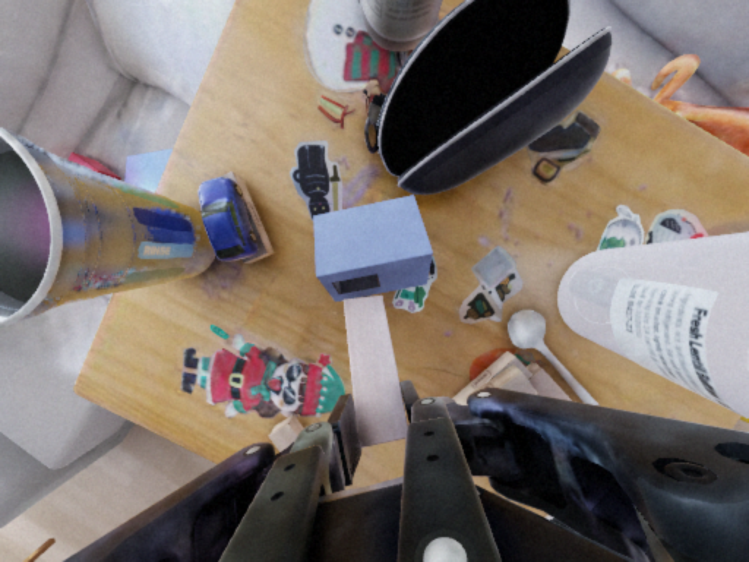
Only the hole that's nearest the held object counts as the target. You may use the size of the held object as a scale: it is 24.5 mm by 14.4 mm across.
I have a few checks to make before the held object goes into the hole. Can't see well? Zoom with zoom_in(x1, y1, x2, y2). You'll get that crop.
zoom_in(300, 230, 560, 490)
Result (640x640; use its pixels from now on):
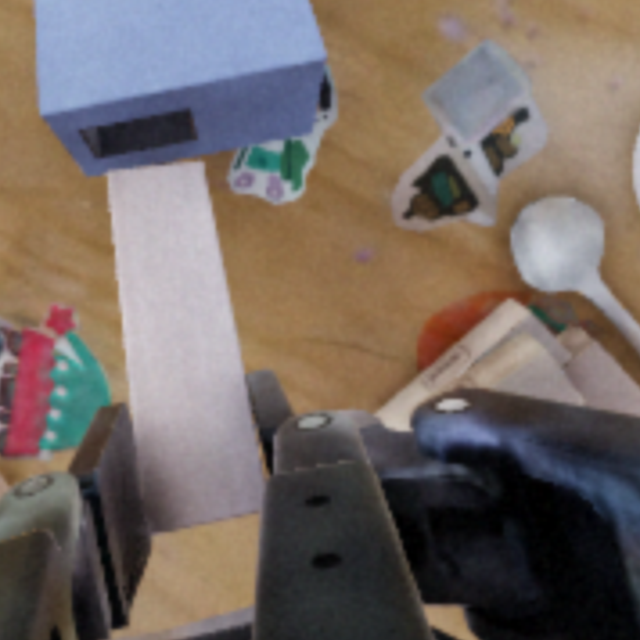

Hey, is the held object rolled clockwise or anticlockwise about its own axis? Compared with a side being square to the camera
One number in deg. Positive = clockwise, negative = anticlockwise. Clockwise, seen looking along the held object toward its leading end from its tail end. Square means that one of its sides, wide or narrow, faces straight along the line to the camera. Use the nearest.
+6

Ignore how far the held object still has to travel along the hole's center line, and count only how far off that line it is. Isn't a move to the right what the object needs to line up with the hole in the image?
No

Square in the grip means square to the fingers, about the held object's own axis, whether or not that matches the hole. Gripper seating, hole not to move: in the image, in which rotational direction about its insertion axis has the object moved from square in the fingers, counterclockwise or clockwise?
Clockwise

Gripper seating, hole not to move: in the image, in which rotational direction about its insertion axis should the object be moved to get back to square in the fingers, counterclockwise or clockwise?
Counterclockwise

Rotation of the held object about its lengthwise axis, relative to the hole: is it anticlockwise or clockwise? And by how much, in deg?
12° clockwise

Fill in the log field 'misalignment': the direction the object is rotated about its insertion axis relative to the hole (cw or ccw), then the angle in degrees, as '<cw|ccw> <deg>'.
cw 12

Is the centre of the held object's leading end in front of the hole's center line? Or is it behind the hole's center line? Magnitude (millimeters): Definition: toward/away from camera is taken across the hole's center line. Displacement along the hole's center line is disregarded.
1.2 mm behind

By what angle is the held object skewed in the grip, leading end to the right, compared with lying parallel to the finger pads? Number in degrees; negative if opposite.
+3
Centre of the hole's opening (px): [140, 135]
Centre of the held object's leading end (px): [154, 176]
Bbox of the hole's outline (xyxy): [82, 110, 194, 157]
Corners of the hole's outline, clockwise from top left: [82, 130], [187, 110], [194, 139], [99, 157]
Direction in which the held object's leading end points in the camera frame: [-0.16, -0.87, 0.47]
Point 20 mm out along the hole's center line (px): [150, 204]
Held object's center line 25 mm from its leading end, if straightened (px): [167, 270]
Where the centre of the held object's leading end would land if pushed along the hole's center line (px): [148, 136]
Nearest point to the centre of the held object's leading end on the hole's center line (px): [146, 176]
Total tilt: 1°
